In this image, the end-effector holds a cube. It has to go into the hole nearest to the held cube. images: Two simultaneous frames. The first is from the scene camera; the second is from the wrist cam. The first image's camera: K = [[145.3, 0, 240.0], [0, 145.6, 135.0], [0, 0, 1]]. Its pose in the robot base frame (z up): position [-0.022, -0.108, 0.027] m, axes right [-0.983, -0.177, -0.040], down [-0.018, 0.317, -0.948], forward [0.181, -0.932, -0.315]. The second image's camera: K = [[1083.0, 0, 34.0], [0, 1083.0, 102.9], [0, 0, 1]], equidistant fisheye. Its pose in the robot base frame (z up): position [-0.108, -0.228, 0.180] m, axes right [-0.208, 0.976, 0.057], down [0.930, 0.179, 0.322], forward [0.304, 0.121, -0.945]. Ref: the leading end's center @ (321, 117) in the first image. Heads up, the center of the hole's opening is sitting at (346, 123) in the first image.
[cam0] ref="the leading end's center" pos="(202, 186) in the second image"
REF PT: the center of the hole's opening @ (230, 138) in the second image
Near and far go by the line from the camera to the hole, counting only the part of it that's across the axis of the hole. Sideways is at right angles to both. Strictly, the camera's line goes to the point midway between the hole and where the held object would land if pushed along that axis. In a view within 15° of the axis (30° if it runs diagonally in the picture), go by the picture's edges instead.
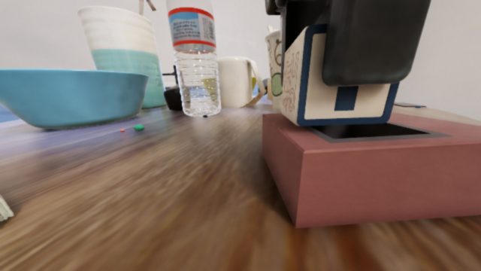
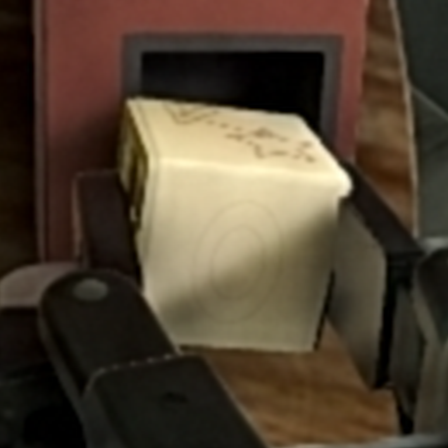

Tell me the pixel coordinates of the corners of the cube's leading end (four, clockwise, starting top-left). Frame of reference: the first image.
(279, 113), (337, 111), (391, 124), (296, 127)

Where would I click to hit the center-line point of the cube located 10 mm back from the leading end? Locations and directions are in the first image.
(324, 94)

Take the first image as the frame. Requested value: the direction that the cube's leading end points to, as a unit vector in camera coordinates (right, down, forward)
[0.05, 0.96, 0.28]

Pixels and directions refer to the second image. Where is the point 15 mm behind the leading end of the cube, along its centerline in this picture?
(218, 224)

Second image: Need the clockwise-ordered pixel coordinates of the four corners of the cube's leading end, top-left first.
(125, 95), (303, 110), (272, 269), (103, 259)

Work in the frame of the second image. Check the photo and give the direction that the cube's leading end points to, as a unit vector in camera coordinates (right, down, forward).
[-0.03, -0.33, 0.94]

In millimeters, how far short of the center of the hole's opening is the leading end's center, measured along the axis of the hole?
1.9 mm

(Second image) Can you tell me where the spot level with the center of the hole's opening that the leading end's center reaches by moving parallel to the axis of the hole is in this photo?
(200, 182)

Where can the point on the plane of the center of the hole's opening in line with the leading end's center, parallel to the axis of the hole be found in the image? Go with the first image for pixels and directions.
(320, 122)

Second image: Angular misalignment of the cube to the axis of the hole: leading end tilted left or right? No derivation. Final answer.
Right

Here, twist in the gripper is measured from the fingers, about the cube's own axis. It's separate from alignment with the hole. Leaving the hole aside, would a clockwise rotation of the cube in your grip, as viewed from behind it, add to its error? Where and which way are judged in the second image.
Yes

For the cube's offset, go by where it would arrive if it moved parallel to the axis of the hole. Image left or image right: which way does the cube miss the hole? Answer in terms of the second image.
Image left

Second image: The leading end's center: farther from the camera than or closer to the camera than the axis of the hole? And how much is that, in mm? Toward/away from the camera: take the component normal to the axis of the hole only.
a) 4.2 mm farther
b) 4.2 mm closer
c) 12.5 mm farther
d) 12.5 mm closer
a

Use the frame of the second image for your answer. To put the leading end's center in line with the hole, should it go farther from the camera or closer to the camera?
Closer

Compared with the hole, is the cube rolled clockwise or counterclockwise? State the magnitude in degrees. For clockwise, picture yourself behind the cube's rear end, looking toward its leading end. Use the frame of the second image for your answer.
6.2° clockwise

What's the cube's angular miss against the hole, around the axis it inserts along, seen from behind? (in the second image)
6.2 degrees clockwise

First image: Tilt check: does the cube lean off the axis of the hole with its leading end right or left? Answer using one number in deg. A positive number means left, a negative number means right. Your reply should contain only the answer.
-1.4

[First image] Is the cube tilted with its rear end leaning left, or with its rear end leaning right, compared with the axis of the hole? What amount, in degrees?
1.4° left
